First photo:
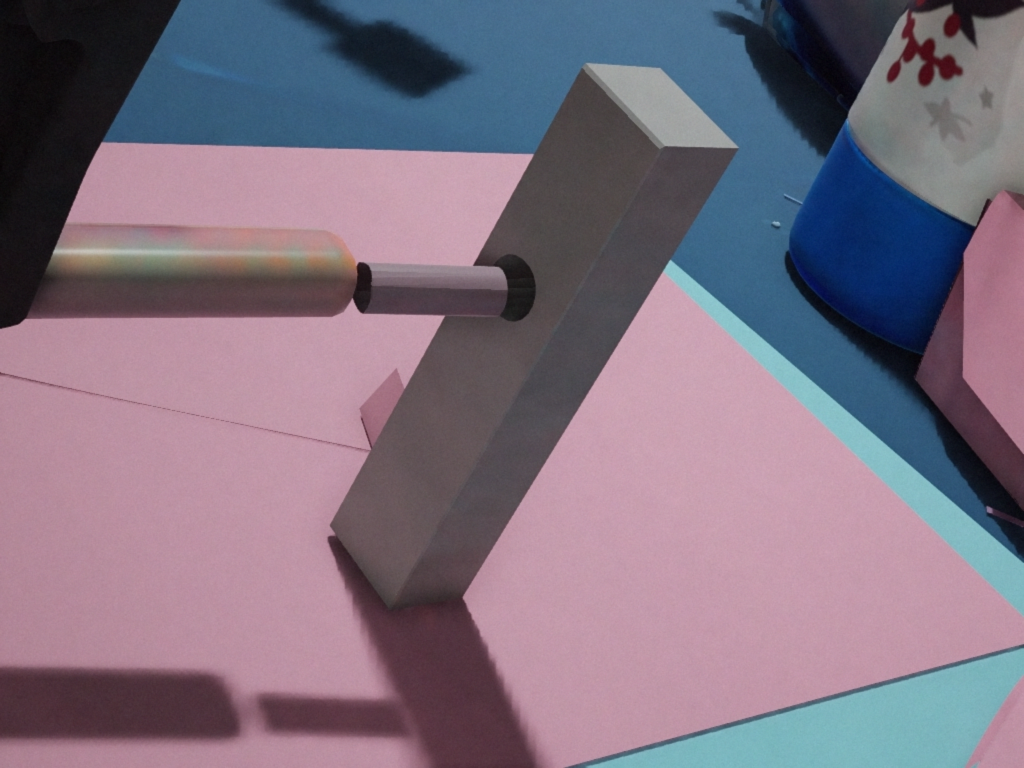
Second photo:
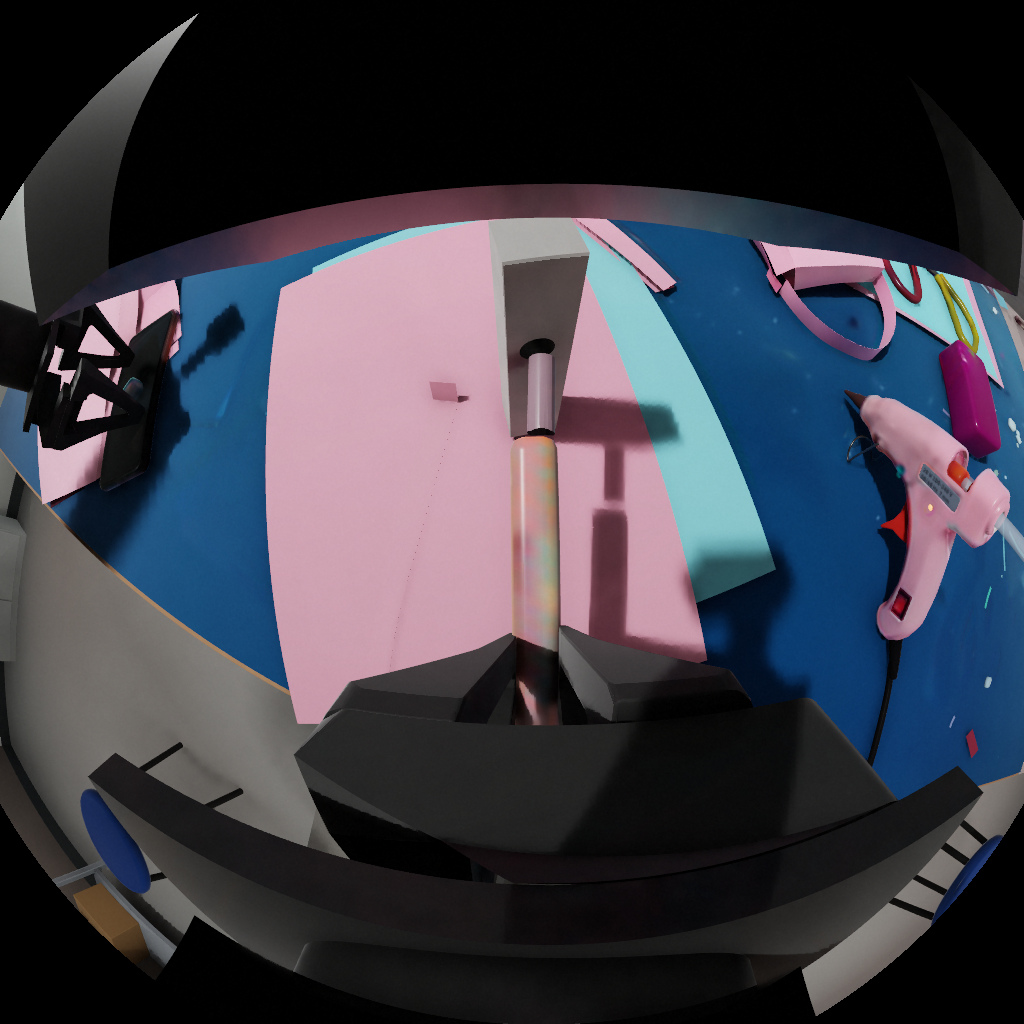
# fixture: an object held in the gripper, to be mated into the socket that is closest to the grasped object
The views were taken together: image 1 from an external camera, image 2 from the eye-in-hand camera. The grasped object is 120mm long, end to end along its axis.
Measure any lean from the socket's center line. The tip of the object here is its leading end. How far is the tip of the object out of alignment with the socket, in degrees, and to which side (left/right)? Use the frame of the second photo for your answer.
13 degrees, right
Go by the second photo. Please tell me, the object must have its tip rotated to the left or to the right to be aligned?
To the left.
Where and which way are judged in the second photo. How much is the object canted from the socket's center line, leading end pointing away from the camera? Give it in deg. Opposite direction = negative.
-5
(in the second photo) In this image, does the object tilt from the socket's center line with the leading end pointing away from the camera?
No
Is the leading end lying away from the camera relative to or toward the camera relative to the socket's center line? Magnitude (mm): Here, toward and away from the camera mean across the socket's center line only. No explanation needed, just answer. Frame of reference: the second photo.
0 mm
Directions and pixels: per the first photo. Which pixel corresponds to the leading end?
[496, 291]
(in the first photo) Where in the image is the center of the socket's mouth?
[511, 287]
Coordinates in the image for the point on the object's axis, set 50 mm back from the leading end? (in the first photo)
[230, 290]
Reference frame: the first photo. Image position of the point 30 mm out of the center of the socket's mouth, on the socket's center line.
[383, 293]
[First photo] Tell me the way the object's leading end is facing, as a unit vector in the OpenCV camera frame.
[0.86, -0.02, 0.50]
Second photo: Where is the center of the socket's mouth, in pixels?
[537, 349]
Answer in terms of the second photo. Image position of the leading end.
[541, 358]
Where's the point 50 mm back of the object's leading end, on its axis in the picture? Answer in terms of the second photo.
[545, 509]
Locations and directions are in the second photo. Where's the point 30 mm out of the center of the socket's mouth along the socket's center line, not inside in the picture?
[560, 427]
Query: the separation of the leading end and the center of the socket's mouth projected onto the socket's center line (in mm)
4 mm
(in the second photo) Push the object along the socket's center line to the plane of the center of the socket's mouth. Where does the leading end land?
[538, 349]
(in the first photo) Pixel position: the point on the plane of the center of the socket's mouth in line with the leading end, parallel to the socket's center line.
[512, 291]
